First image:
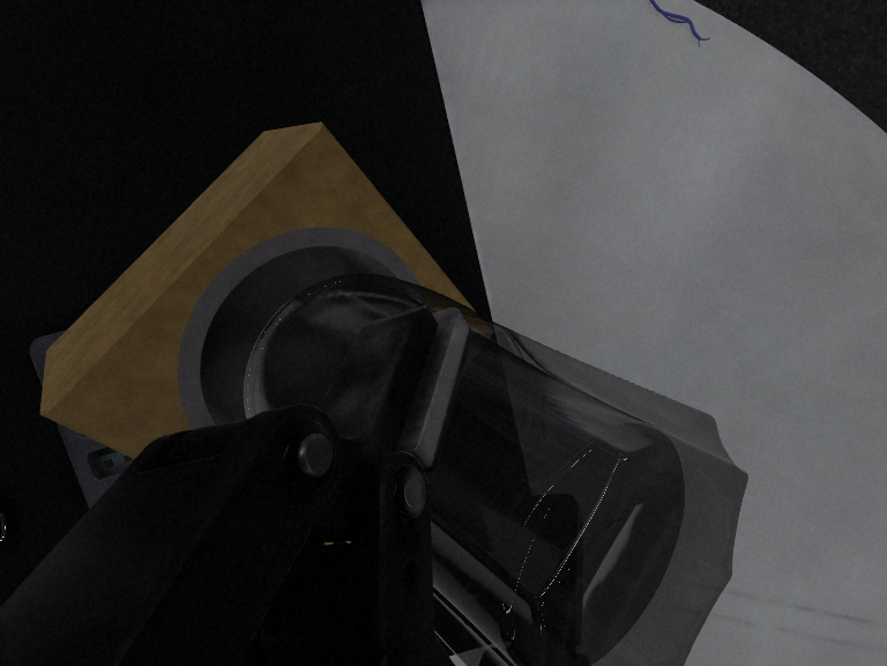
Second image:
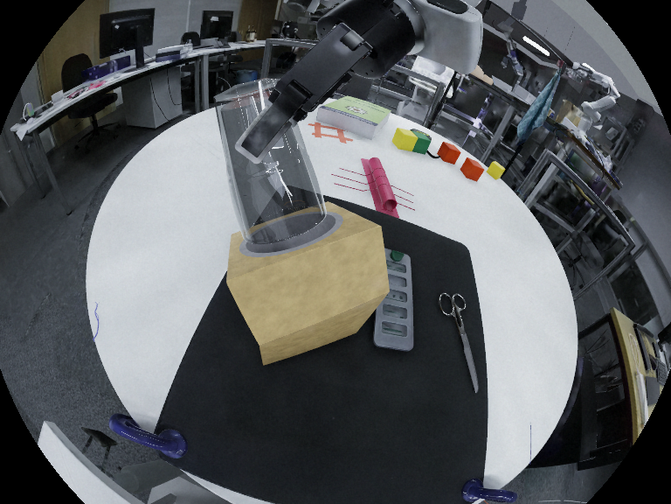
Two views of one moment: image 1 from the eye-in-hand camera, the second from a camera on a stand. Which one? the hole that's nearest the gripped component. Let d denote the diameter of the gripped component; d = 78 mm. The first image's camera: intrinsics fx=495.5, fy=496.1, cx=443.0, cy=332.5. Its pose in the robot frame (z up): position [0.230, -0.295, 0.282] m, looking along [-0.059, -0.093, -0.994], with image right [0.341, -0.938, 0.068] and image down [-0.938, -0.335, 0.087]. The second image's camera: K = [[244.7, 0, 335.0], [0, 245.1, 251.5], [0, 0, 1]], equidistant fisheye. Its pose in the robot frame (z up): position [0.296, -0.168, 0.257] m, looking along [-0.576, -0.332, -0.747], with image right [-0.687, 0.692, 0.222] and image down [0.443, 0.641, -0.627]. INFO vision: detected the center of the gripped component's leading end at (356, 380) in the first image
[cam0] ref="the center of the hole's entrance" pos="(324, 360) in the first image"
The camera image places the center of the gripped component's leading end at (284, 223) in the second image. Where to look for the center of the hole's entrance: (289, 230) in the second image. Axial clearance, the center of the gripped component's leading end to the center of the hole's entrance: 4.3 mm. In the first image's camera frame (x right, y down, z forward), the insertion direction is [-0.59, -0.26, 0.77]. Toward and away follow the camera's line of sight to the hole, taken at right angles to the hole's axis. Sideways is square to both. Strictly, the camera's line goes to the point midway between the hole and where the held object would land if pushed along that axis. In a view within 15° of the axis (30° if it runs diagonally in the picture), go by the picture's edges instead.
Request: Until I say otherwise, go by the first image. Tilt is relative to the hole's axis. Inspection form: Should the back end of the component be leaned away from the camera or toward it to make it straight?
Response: The back end should be leaned 4° away from the camera.
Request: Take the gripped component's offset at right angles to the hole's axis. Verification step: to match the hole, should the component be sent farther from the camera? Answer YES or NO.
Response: NO
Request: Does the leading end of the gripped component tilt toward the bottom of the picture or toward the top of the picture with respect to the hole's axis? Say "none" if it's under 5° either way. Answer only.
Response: none
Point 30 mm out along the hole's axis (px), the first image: (364, 390)
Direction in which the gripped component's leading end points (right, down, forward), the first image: [-0.56, -0.21, 0.80]
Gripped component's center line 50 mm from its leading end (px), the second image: (268, 169)
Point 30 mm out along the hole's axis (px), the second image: (280, 197)
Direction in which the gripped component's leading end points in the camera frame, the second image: [0.20, 0.85, 0.49]
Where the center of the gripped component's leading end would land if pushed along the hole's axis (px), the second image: (285, 227)
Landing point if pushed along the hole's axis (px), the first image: (350, 376)
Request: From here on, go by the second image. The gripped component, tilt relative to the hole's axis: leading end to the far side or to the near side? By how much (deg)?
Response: Far side, 4°
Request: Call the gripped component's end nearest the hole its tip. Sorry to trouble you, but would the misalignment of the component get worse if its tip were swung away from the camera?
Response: Yes
